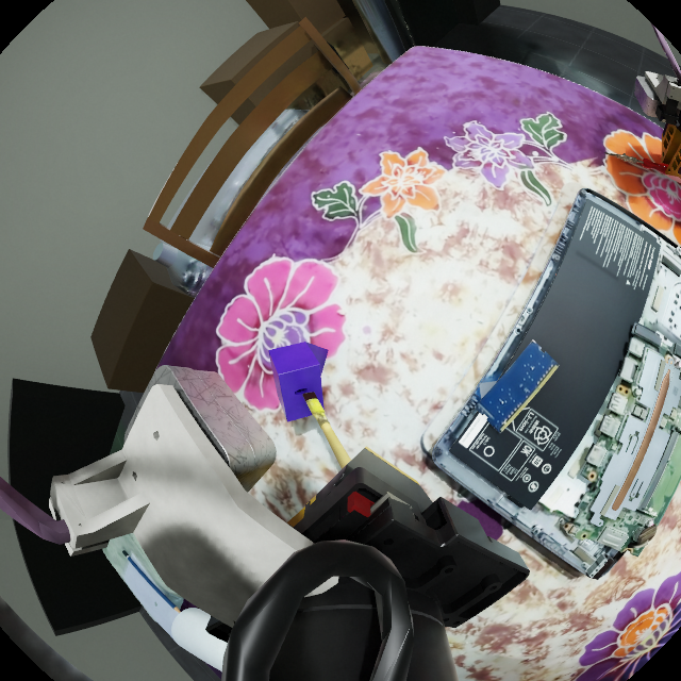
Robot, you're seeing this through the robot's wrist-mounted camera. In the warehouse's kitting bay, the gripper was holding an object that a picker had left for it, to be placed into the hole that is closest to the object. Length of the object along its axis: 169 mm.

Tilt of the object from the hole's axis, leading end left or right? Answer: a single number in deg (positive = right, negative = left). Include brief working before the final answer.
Leading end at x=308, y=393
50 mm back along its center line: x=330, y=434
If it were straight, that would be at x=330, y=435
The difference has a component of 0.0 px left
At about 1.47 px/mm, that's 0.0 / 1.47 = 0.0 mm
Its rear end leans asin(0.0 / 50) = 0° that way
Answer: 0

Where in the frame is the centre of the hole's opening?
x=301, y=391

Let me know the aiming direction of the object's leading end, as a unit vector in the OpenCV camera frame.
[-0.37, -0.42, 0.82]

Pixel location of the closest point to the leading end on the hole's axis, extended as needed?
x=302, y=394

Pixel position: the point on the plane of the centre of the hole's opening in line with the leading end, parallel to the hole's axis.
x=306, y=390

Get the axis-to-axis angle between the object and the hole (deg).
1°
